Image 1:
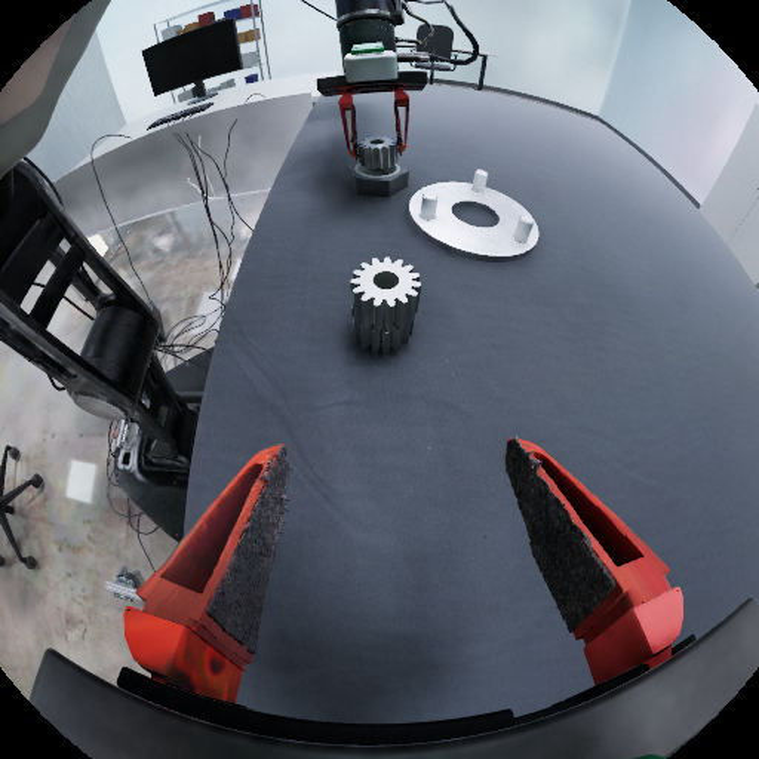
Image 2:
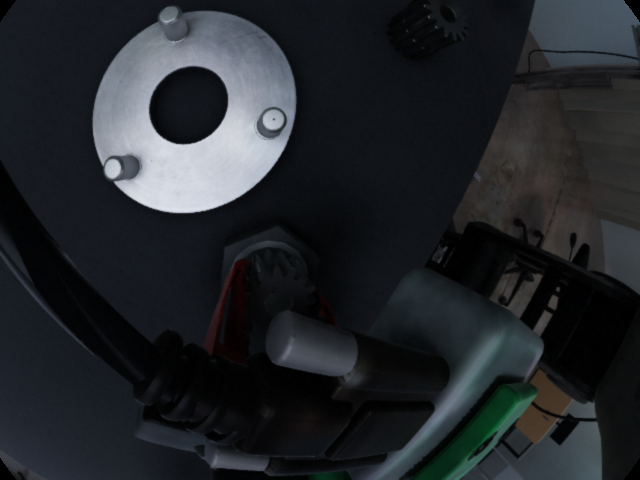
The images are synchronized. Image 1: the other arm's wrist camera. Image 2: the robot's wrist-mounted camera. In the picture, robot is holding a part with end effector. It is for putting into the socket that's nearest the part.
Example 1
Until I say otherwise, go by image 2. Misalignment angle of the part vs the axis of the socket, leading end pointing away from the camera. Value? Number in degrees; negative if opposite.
-3
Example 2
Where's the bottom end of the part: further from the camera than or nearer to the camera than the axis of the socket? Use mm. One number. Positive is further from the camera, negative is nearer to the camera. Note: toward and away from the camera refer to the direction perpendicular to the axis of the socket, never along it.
-2
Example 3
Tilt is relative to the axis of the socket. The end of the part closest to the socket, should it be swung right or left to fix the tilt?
It should be swung right.
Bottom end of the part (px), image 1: [379, 161]
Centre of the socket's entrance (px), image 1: [377, 167]
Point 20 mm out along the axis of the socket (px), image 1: [377, 152]
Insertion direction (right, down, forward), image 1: [-0.01, 0.47, 0.88]
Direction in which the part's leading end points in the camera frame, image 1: [0.07, 0.46, 0.89]
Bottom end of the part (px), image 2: [269, 282]
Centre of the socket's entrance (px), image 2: [269, 279]
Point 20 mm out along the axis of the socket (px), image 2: [273, 293]
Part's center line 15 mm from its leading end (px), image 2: [274, 294]
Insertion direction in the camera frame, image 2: [-0.29, -0.28, 0.92]
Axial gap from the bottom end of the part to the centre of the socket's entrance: 9 mm
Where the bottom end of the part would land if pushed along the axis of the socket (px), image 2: [267, 276]
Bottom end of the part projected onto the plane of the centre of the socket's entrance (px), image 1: [378, 168]
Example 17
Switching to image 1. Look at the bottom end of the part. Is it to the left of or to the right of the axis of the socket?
Right
